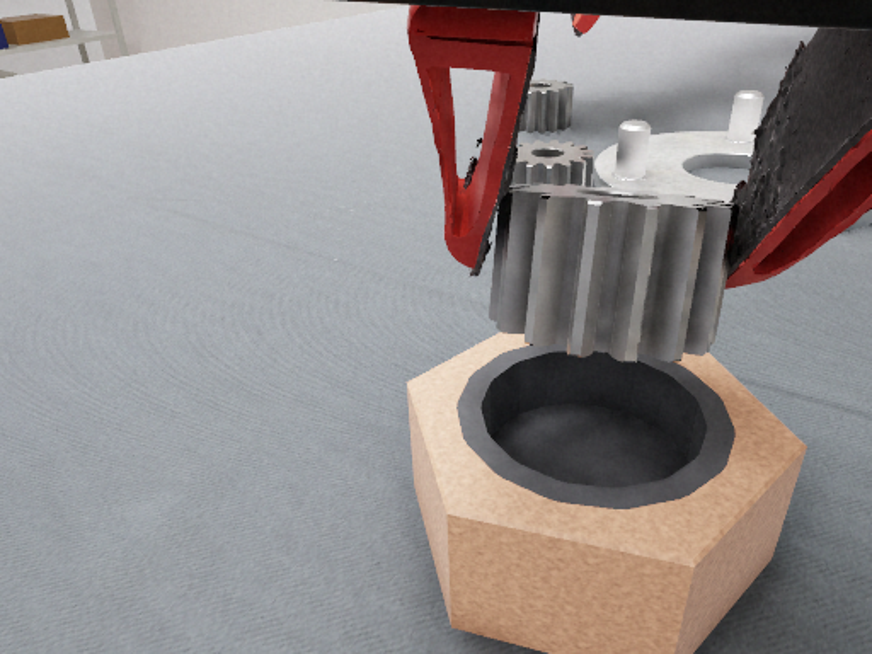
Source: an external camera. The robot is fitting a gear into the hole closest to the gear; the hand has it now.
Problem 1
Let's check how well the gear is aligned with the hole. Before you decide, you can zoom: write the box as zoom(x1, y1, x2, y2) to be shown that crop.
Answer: zoom(290, 20, 820, 550)
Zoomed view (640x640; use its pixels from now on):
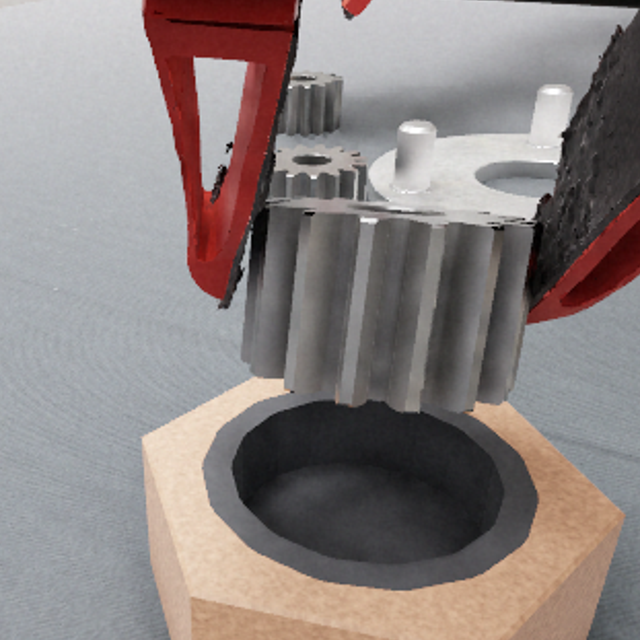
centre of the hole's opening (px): (364, 470)
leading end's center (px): (372, 371)
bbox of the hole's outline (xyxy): [232, 399, 503, 564]
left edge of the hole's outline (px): (233, 454)
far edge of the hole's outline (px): (370, 399)
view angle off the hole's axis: 53°
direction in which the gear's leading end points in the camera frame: [-0.06, 0.96, 0.27]
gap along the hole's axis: 1.78 cm
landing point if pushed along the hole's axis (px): (363, 460)
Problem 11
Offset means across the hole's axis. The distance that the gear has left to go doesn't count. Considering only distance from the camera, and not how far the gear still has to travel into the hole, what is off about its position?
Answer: It is too far from the camera
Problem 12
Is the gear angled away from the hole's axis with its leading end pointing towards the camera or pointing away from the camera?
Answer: towards
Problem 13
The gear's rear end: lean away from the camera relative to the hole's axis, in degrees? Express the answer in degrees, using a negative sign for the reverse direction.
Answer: 16
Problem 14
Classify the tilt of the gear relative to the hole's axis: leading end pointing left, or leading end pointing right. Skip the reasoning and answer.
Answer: left
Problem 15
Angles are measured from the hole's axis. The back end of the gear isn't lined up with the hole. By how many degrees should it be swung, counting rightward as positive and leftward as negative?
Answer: -2°
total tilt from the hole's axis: 16°
